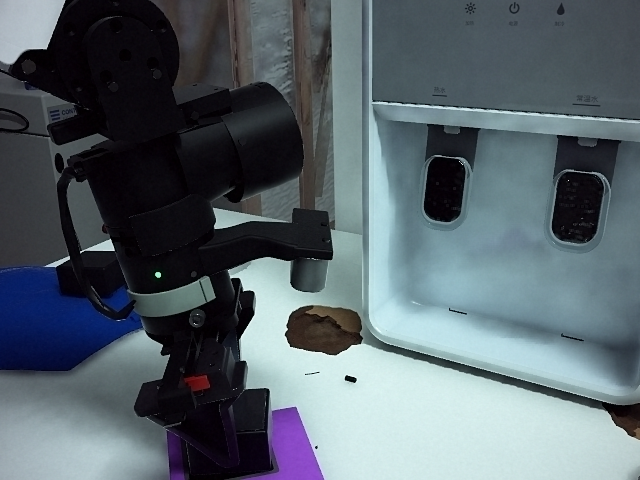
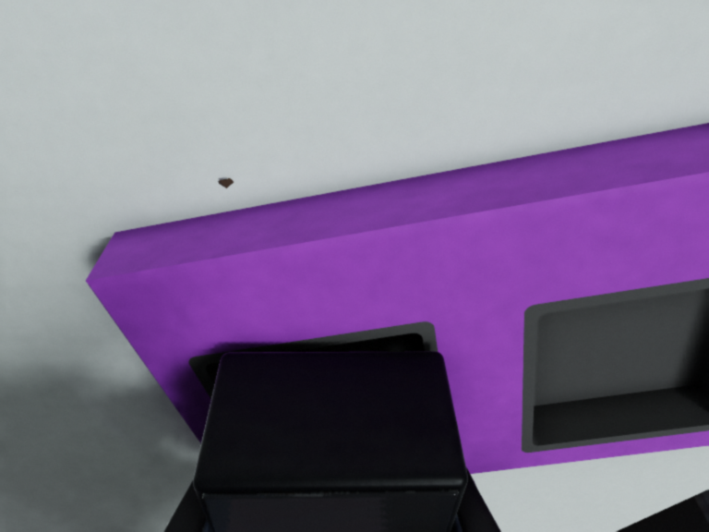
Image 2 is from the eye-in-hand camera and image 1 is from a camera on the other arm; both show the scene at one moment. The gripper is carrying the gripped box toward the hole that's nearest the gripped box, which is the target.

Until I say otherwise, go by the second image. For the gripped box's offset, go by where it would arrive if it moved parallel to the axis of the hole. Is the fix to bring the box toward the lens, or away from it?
Away from the lens, 4 mm.
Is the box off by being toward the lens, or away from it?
Toward the lens, 4 mm.
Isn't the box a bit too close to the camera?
Yes
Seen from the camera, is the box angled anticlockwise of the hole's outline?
No
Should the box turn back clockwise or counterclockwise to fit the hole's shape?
counterclockwise
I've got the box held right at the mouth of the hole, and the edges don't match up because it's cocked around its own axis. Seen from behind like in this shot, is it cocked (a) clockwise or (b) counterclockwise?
a
